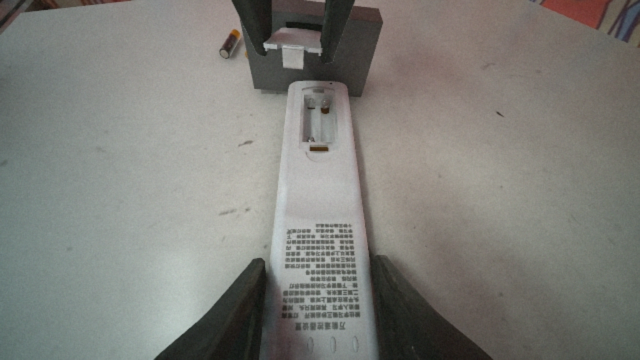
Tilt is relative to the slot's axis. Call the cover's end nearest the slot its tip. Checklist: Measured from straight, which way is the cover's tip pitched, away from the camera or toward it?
The tip is pitched 16° away from the camera.

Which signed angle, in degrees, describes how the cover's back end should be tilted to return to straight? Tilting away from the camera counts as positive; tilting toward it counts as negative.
+16°

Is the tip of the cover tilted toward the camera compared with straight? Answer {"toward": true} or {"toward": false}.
{"toward": false}

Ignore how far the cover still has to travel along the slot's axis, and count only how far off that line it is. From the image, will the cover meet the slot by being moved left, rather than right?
No

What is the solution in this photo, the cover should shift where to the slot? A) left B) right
B

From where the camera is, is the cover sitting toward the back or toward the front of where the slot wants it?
front
